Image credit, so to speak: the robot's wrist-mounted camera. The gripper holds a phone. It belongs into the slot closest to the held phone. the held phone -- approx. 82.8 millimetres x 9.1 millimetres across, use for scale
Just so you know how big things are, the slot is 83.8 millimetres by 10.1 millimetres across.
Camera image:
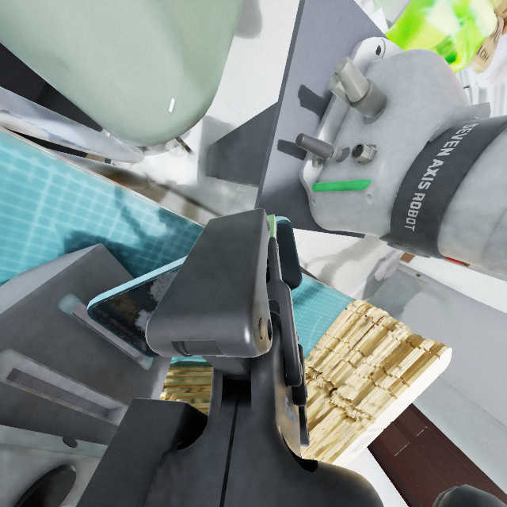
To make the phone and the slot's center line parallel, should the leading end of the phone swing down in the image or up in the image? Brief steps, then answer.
Leading end at (121, 335)
50 mm back along its center line: (178, 308)
If it were straight, that would be at (176, 320)
The difference has a component of 11.5 px up in the image
At about 1.23 px/mm, that's 11.5 / 1.23 = 9.3 mm
Its back end leans asin(9.3 / 50) = 11° that way, so its leading end points down in the image
Answer: up

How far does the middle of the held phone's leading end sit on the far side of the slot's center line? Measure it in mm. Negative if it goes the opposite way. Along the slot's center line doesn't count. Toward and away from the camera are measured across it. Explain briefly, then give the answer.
Leading end at (121, 335), slot at (115, 337)
Gap along the axis ≈ 10.3 mm
Pushed straight in, it lands at (110, 338)
Its miss has a component of 4.3 px towards the camera
Scale that way ≈ 1.16 px/mm
Offset = 4.3 / 1.16 = 3.7 mm
Answer: -3.7

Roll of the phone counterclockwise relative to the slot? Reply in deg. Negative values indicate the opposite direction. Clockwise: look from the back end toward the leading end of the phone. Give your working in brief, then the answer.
Across its leading end, its midline runs from (86, 310) to (148, 354)
Matched to the slot, that would run from (87, 309) to (148, 355)
So it's rolled about 2° counterclockwise
Answer: 2

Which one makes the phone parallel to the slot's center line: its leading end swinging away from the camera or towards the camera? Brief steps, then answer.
If it were straight, the phone would be seen about 44° from end-on
It's seen about 54° from end-on
Its back end leans 54 - 44 = 10° away from the camera, so its leading end points towards the camera
Answer: away
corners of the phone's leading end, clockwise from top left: (89, 305), (149, 349), (147, 358), (83, 315)
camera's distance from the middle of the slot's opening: 20.3 cm
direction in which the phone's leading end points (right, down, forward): [-0.90, 0.42, -0.10]
